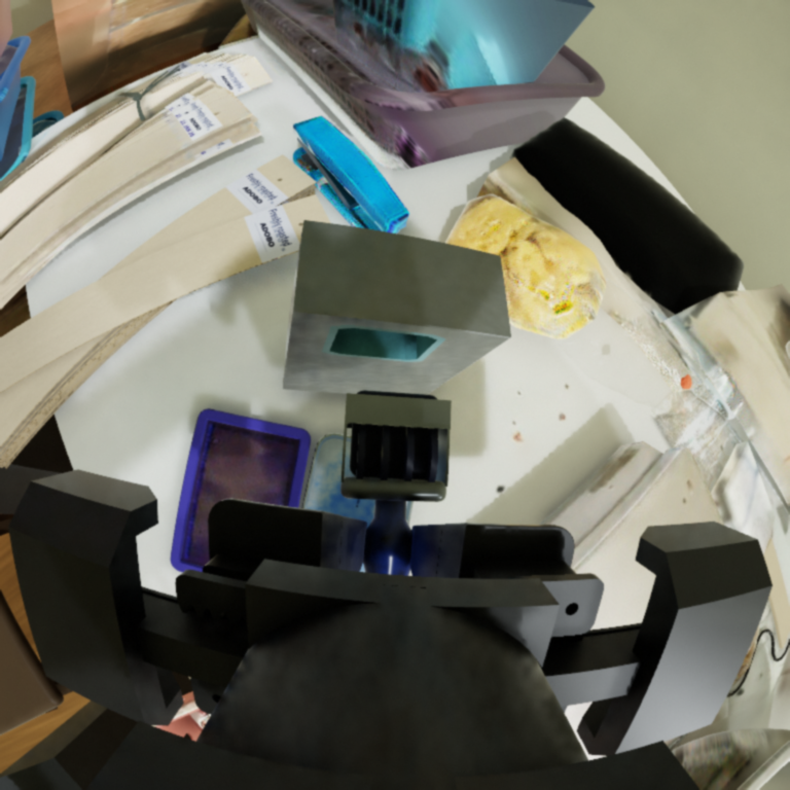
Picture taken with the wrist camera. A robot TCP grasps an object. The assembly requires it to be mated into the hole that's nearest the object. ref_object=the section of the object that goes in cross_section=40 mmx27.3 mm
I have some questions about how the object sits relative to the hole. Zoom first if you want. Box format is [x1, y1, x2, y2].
[190, 230, 650, 690]
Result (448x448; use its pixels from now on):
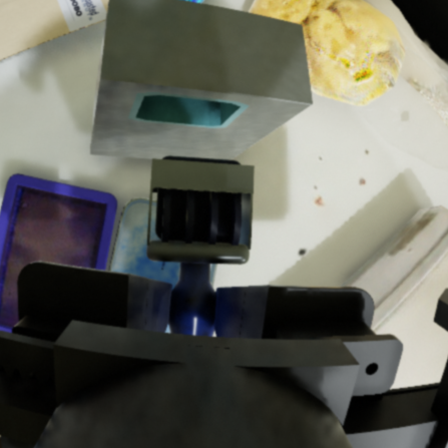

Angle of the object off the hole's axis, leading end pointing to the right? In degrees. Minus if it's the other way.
3.3

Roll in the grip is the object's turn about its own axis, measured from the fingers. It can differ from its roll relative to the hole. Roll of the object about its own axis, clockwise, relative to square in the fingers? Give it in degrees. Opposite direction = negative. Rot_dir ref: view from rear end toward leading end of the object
6.4

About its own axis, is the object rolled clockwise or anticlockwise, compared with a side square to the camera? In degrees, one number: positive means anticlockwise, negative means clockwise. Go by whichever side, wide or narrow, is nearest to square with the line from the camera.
-6.9

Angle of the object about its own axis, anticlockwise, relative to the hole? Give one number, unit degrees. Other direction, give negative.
9.8

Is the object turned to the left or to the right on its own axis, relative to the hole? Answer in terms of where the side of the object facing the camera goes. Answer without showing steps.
left

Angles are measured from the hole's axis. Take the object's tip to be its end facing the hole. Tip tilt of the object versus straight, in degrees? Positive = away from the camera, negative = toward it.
-4.8°

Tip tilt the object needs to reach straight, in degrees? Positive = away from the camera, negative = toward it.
+4.8°

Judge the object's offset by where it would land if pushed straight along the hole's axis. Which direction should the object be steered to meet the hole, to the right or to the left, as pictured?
It should be steered to the left.

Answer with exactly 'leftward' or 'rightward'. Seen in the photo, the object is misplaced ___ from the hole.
rightward

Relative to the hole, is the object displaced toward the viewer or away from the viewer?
Toward the viewer

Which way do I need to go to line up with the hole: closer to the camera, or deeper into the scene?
Deeper into the scene.
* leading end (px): (200, 159)
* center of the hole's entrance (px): (186, 112)
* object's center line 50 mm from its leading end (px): (194, 280)
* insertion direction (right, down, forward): [-0.01, -0.97, 0.26]
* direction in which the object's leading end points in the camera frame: [0.05, -0.98, 0.17]
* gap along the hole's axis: 26.5 mm
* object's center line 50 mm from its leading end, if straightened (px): (201, 281)
